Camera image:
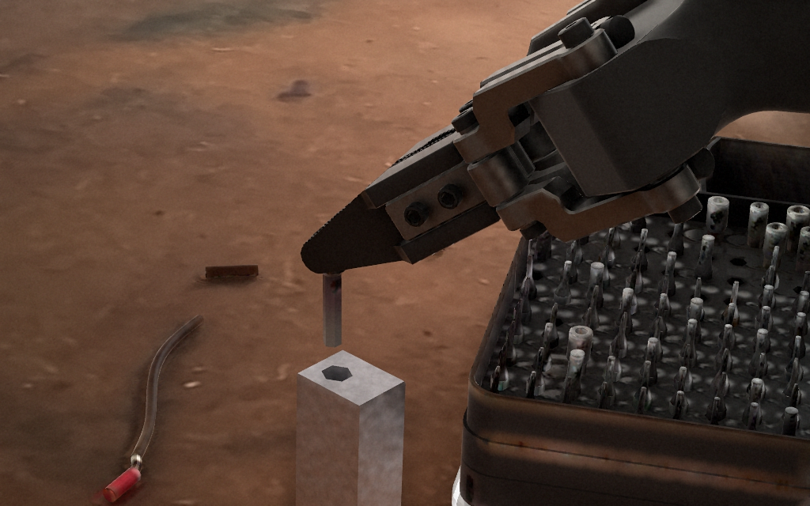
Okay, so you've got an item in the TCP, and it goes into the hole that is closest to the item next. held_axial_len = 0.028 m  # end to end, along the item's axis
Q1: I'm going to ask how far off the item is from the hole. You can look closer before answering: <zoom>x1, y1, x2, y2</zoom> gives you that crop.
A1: <zoom>270, 230, 450, 410</zoom>
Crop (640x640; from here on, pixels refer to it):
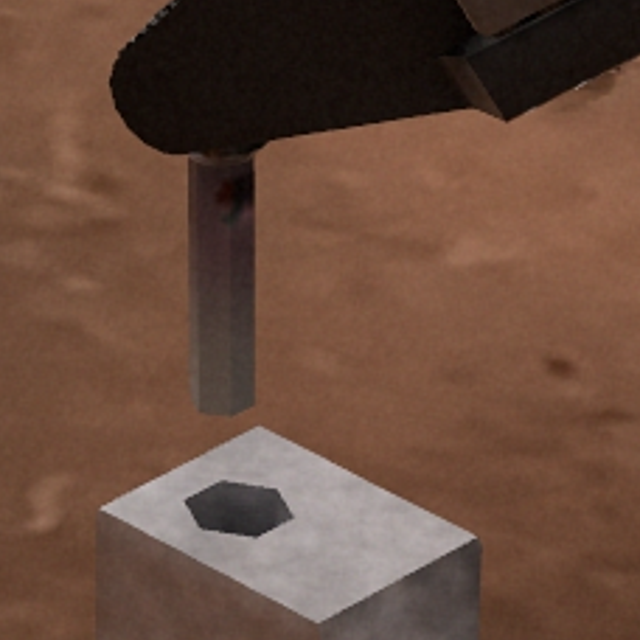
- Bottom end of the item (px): (222, 401)
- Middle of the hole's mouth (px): (238, 508)
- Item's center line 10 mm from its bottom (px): (221, 271)
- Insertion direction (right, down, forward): [-0.03, 0.88, 0.47]
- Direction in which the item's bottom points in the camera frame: [-0.01, 0.90, 0.44]
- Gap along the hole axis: 7.6 mm
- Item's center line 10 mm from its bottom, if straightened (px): (224, 274)
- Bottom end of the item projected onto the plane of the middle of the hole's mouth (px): (220, 496)
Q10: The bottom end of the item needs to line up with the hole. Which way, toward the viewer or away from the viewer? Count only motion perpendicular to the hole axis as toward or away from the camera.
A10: Toward
